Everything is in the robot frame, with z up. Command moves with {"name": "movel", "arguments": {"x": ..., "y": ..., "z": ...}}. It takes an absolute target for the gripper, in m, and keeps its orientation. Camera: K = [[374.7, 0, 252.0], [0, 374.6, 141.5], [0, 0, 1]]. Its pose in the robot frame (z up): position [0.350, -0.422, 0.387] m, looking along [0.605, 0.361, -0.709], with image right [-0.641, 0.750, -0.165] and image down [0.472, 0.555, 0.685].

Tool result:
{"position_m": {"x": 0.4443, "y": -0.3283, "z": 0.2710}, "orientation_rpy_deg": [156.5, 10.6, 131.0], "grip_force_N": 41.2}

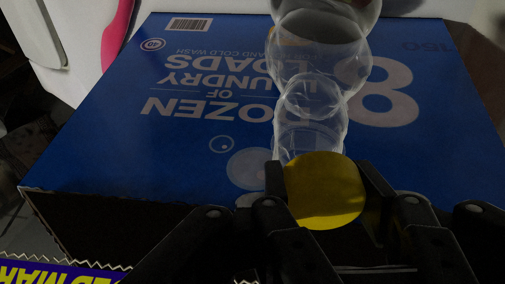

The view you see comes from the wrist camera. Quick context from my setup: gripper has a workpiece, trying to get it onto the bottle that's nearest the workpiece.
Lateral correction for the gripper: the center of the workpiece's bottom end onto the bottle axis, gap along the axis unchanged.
{"name": "movel", "arguments": {"x": 0.4498, "y": -0.3325, "z": 0.2710}}
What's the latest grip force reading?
41.2 N
